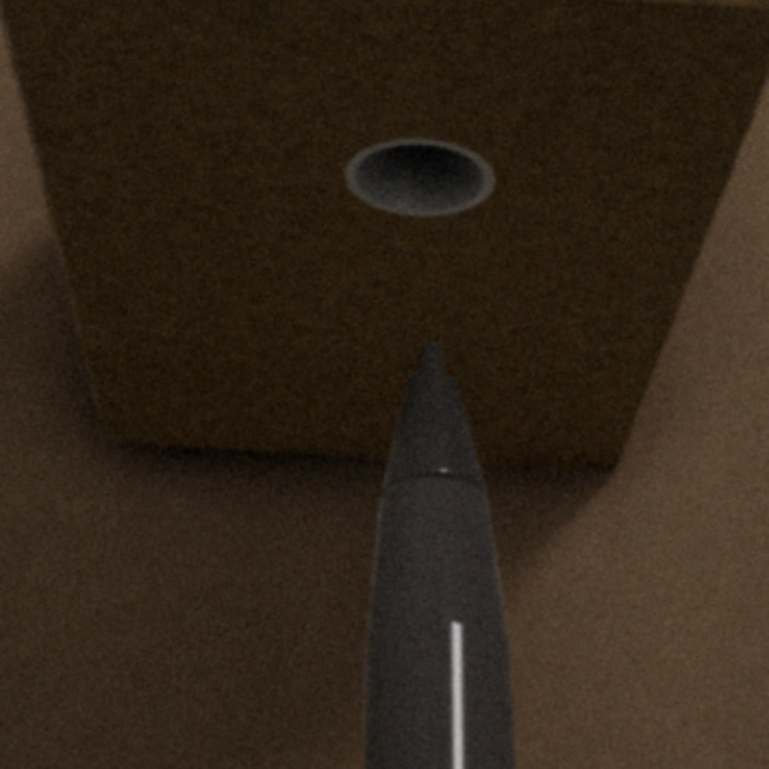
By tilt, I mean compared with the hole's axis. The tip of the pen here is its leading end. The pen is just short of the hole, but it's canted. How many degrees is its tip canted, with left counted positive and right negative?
+3°

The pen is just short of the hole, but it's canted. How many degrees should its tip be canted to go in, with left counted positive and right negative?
-3°

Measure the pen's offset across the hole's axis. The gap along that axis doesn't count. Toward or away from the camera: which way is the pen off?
Toward the camera

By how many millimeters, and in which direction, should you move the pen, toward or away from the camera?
4.5 mm away from the camera

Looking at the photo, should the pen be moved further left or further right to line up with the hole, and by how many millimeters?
Further left, 1.3 mm

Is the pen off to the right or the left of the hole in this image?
The right

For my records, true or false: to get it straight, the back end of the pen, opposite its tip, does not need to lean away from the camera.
False

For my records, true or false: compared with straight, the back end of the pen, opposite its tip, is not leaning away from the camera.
True

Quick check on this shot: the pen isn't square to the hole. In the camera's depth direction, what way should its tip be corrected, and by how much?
Toward the camera, 5°
